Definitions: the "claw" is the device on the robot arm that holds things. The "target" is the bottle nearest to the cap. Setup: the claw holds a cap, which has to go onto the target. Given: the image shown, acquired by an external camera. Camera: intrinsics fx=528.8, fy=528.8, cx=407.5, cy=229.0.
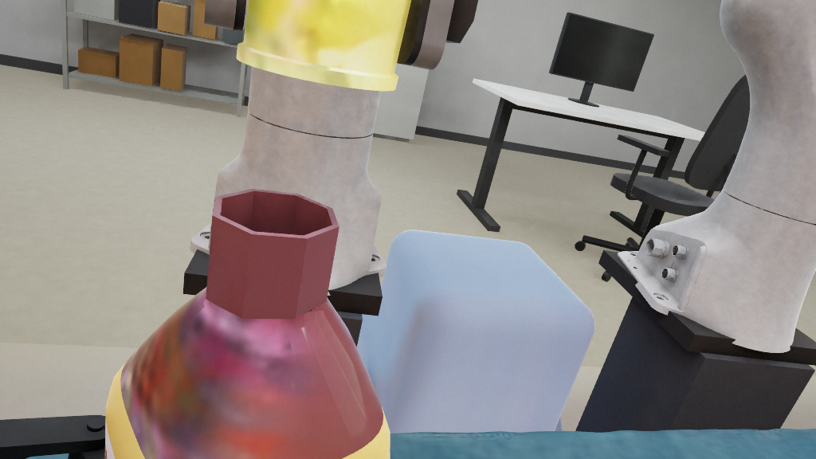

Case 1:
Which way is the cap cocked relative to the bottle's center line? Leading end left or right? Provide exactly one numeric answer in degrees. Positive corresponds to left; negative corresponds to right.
0

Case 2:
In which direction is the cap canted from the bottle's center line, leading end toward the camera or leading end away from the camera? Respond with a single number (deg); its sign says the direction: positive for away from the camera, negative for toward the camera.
-1

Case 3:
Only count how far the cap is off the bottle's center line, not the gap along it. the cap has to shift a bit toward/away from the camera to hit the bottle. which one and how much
toward, 7.4 mm

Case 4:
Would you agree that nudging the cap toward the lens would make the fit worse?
No

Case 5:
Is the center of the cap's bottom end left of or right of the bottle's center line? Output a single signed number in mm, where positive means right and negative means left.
4.7

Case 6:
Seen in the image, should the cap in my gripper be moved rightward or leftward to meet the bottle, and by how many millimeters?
Leftward, 4.7 mm
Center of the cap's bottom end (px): (318, 75)
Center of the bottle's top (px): (276, 211)
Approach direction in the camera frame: [-0.21, 0.91, 0.36]
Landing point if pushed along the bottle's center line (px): (299, 202)
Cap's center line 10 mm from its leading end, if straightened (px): (325, 25)
